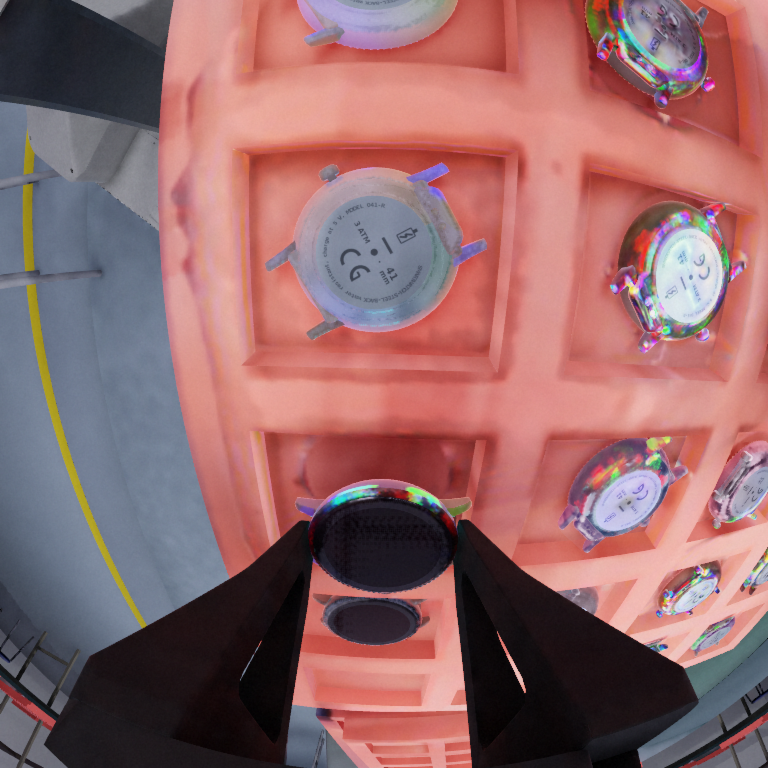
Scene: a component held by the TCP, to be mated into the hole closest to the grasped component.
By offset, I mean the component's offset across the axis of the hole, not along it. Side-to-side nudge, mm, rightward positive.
-6 mm

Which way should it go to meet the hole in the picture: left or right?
Left

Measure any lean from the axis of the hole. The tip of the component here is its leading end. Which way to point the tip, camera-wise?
Toward the camera.

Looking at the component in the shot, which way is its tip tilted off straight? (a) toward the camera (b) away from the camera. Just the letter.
b
